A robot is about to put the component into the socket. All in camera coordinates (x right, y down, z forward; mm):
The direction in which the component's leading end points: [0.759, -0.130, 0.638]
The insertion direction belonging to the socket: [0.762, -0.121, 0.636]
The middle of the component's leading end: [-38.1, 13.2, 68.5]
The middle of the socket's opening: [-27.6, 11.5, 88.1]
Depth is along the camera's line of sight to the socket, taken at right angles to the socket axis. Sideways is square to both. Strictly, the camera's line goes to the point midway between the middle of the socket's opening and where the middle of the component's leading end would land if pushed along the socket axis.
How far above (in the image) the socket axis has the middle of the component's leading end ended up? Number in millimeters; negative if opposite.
-0.7
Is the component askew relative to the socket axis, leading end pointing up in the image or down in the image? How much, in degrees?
0.5° up
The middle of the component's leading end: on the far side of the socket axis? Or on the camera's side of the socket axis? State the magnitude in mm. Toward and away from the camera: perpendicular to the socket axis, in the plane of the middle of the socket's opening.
8.4 mm to the camera's side
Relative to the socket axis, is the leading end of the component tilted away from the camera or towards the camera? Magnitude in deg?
0.2° away
